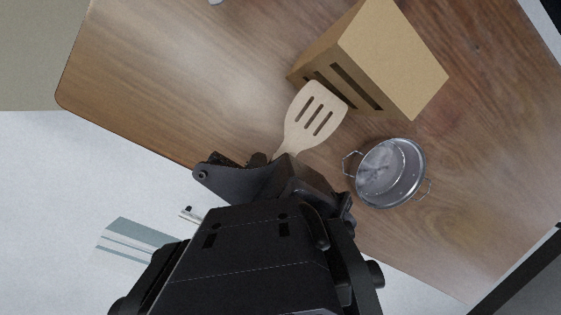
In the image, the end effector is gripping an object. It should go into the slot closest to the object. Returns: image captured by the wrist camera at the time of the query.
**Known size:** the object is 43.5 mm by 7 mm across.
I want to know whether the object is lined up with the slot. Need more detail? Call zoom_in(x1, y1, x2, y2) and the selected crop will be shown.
zoom_in(280, 30, 430, 180)
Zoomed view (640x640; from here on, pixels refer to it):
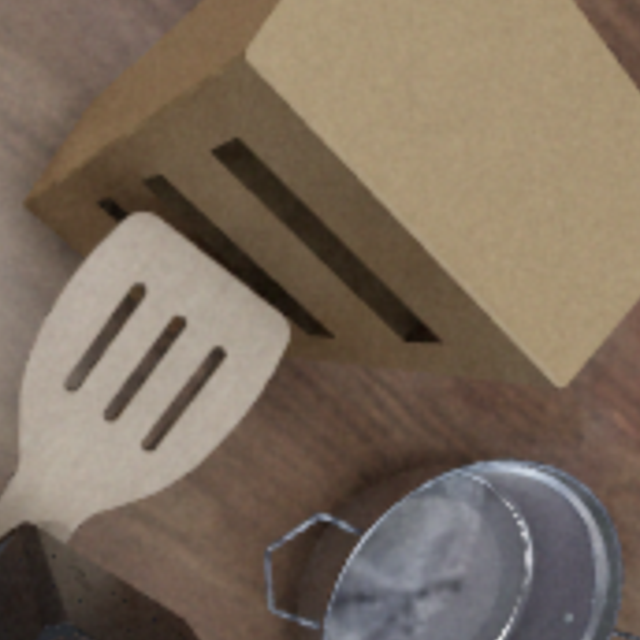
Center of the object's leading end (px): (216, 264)
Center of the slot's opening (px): (240, 261)
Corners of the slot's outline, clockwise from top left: (141, 181), (160, 173), (336, 337), (308, 336)
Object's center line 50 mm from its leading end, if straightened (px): (62, 475)
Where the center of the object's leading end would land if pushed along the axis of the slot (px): (220, 259)

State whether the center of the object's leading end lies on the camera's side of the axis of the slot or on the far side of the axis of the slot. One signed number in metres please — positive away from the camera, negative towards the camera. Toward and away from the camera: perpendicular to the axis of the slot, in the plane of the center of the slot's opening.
+0.006

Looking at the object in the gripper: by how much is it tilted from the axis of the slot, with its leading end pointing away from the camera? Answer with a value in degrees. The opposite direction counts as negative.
-7

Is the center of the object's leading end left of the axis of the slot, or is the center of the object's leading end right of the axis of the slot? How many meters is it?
Left, 0.003 m

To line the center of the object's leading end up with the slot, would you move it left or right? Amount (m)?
Right, 0.003 m

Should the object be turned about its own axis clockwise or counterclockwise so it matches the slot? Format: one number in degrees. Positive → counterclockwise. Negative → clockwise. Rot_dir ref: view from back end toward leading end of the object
-13

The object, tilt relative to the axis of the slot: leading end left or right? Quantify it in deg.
0 degrees
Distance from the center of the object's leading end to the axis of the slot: 0.007 m
